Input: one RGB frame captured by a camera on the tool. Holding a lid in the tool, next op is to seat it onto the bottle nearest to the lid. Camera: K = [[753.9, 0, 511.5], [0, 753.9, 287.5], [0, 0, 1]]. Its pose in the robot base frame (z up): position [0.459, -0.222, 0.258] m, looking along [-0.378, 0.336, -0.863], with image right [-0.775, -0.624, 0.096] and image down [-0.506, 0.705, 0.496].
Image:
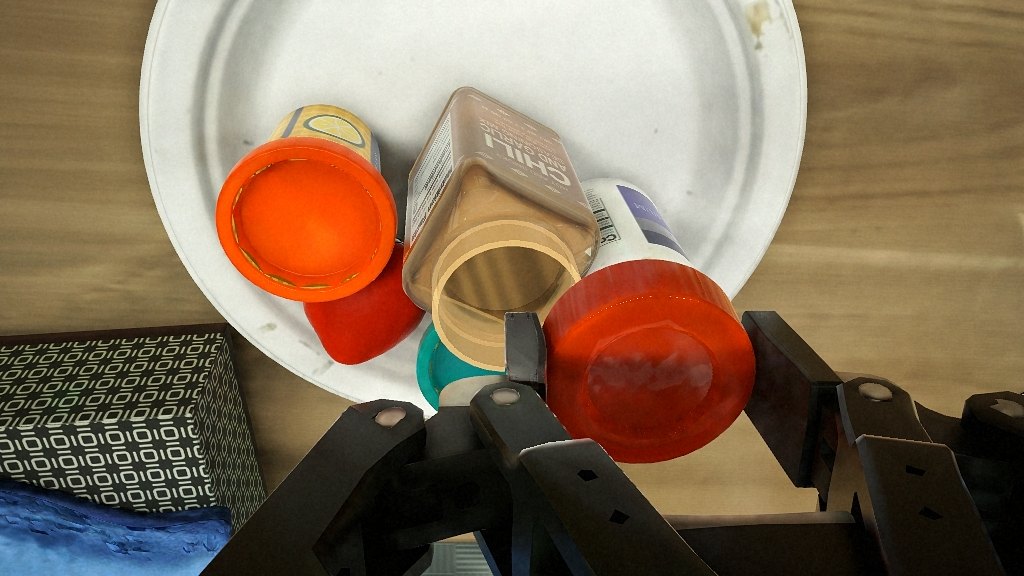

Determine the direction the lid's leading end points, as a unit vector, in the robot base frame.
[-0.05, -0.03, -1.00]
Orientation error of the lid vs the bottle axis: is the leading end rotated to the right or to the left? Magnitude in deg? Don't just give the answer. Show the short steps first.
Leading end at (637, 346)
10 mm back along its center line: (647, 373)
If it were straight, that would be at (649, 374)
The difference has a component of 2.4 px to the left
At about 4.85 px/mm, that's 2.4 / 4.85 = 0.5 mm
Its rear end leans asin(0.5 / 10) = 3° that way, so its leading end points to the right
So: right, 3 degrees
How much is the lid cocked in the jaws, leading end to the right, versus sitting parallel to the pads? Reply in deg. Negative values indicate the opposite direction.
-1
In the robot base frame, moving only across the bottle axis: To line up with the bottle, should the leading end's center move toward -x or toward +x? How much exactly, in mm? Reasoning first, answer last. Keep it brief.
Move to the right ≈ -25.6 mm, along [-0.57, -0.82, 0.00]
Move further from the camera ≈ -6.7 mm, along [-0.82, 0.57, 0.00]
x: -25.6 × -0.57 + -6.7 × -0.82 = 20.1 mm
So: +x, 20.1 mm
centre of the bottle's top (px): (509, 309)
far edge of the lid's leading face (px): (656, 421)
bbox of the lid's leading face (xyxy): [538, 258, 737, 424]
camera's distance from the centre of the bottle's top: 18.0 cm
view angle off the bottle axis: 32 degrees
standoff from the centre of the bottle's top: 19.6 mm
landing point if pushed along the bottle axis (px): (618, 301)
